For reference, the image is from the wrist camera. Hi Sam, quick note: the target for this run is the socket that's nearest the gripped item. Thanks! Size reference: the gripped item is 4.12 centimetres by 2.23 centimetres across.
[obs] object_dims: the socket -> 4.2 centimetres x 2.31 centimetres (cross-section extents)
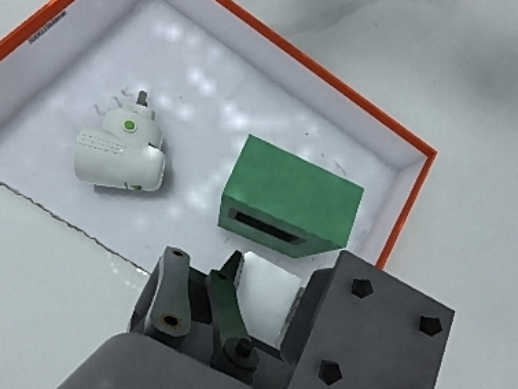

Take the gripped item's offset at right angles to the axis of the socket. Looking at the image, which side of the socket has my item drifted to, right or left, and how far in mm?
Right, 14.2 mm

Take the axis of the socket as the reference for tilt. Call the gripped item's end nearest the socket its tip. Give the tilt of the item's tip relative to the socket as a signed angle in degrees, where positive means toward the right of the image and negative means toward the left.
+5°

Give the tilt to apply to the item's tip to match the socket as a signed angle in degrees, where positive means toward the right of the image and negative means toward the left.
-5°

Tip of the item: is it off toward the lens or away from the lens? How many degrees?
Away from the lens, 3°

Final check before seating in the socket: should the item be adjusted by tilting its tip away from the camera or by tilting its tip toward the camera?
It should be adjusted by tilting its tip 3° toward the camera.

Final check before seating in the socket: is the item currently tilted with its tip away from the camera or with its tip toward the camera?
It is tilted with its tip 3° away from the camera.

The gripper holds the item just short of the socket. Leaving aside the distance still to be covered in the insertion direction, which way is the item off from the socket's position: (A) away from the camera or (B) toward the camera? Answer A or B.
A

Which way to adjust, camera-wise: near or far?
Near.
